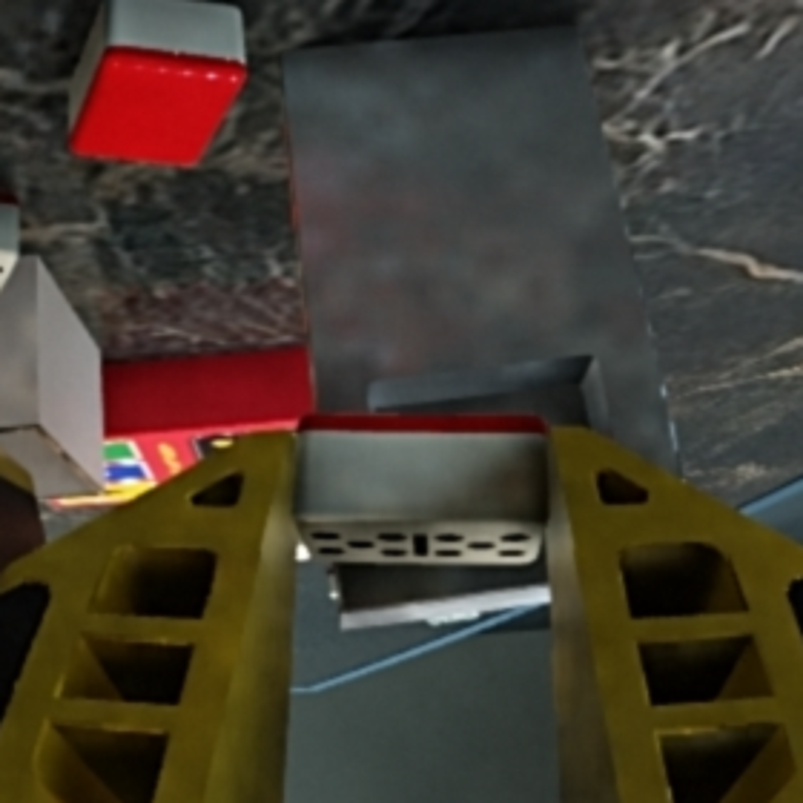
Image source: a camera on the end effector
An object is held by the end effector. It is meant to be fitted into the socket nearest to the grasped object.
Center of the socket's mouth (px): [492, 426]
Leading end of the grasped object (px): [423, 515]
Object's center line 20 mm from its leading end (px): [420, 471]
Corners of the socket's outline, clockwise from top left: [365, 381], [596, 353], [620, 469], [381, 502]
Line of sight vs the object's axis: 14.9 deg
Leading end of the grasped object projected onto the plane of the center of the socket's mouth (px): [418, 532]
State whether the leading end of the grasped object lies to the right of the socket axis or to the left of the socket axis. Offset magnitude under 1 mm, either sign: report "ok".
Left
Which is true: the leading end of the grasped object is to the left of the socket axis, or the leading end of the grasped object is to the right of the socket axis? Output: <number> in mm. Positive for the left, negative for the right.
5
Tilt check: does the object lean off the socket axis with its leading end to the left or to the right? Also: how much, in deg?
Right, 4.5 deg
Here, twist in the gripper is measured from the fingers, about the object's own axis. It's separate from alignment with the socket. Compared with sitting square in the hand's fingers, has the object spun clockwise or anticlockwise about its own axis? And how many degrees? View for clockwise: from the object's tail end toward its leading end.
Clockwise, 0.9 deg
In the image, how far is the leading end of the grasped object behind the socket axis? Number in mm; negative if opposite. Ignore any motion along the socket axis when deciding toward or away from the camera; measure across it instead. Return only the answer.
-18
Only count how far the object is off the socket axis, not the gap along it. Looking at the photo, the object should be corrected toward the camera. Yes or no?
No
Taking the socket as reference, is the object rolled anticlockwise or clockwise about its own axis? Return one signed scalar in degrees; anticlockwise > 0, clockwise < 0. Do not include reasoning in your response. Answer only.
-9.0
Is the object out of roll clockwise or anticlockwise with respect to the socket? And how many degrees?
Clockwise, 9.0 deg
